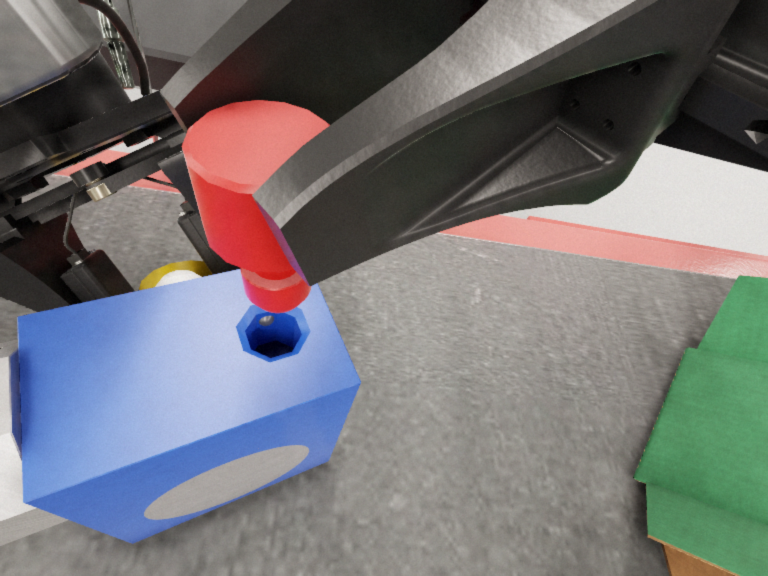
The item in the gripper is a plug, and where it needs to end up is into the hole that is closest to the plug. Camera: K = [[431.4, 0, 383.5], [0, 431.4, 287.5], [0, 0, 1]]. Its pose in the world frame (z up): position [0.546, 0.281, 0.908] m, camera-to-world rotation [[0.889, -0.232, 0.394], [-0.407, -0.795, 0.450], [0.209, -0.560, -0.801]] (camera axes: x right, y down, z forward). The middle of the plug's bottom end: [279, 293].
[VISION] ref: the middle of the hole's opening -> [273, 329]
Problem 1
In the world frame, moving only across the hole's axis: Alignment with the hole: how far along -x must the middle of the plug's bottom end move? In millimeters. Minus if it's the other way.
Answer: -1.5

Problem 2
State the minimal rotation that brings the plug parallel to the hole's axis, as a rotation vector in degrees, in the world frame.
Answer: [4, 3, 0]

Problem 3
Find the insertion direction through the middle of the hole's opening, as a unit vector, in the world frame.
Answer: [0.00, 0.00, -1.00]

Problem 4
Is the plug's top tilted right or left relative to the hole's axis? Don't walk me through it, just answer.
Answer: left

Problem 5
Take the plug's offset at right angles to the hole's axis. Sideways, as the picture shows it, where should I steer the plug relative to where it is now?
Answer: Further left

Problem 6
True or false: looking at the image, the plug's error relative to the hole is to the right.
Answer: True

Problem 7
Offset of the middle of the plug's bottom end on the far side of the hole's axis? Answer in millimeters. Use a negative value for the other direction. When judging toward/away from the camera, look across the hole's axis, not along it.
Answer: -9.4

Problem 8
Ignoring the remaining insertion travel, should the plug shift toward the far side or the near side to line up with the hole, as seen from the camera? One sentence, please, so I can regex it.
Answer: It should shift toward the far side.

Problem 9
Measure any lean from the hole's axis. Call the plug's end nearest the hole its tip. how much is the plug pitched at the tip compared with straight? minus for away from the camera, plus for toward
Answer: +3°

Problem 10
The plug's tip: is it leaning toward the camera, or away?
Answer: toward

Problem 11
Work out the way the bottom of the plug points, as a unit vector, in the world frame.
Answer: [0.05, -0.08, -1.00]
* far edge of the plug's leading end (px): [279, 272]
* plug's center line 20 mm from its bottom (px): [273, 237]
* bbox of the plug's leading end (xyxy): [251, 272, 306, 316]
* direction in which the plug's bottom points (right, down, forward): [-0.13, 0.61, 0.78]
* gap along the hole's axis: 35.6 mm
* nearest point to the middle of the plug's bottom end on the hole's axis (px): [274, 263]
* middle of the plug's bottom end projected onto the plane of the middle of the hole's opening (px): [277, 355]
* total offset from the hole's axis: 9.5 mm
